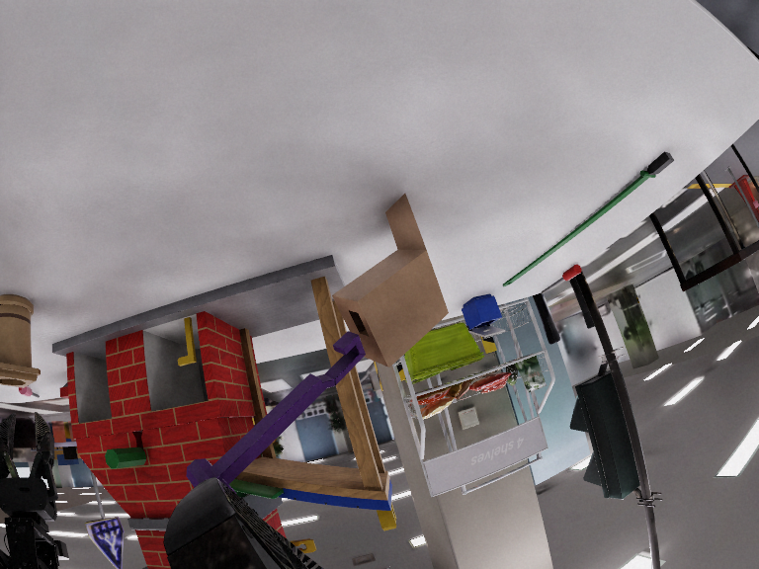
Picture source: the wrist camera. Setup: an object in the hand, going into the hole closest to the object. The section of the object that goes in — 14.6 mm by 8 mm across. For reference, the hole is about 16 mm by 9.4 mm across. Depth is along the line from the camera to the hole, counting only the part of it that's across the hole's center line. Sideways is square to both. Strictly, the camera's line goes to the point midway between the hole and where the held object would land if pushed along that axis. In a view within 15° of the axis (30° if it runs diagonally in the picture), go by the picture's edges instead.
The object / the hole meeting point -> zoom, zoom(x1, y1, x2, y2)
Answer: zoom(250, 270, 430, 450)
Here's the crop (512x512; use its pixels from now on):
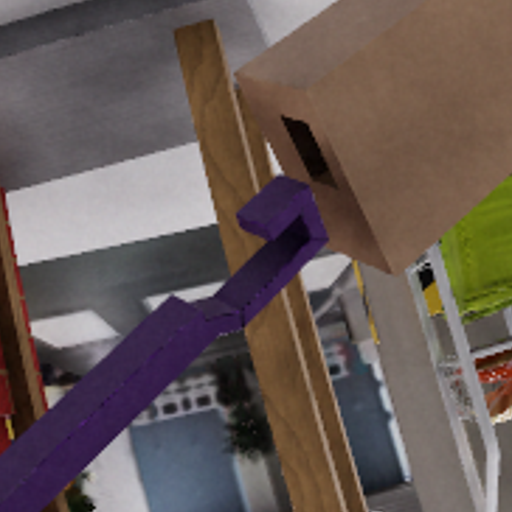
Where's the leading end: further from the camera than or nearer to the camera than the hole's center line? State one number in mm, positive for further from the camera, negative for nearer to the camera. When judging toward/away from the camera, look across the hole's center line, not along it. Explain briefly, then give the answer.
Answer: Leading end at (304, 206), hole at (309, 152)
Gap along the axis ≈ 8.8 mm
Pushed straight in, it lands at (338, 179)
Its miss has a component of 5.8 px nearer to the camera
Scale that way ≈ 2.04 px/mm
Offset = 5.8 / 2.04 = 2.8 mm
Answer: -2.8
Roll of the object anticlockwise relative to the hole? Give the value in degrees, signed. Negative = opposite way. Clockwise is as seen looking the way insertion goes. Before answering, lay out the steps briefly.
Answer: Across its leading end, its midline runs from (289, 200) to (320, 212)
Matched to the hole, that would run from (290, 203) to (319, 209)
So it's rolled about 11° clockwise
Answer: -11
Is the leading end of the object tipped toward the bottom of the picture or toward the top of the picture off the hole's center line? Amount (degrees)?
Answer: 5° up
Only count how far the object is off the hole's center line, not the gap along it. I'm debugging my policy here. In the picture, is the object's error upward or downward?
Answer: Downward
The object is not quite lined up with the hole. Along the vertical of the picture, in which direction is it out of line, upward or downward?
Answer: Downward
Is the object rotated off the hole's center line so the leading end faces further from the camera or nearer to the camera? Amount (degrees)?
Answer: 6° further
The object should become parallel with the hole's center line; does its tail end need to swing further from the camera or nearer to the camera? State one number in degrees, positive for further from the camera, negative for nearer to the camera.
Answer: 6
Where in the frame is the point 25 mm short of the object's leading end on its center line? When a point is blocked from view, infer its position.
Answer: (214, 295)
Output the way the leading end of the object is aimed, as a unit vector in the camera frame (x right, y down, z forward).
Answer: [0.60, -0.55, 0.59]
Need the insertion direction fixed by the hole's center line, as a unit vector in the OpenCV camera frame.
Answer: [0.70, -0.52, 0.49]
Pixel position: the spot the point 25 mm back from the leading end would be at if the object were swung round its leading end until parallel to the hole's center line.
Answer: (202, 288)
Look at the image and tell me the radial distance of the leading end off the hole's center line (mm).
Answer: 8.0
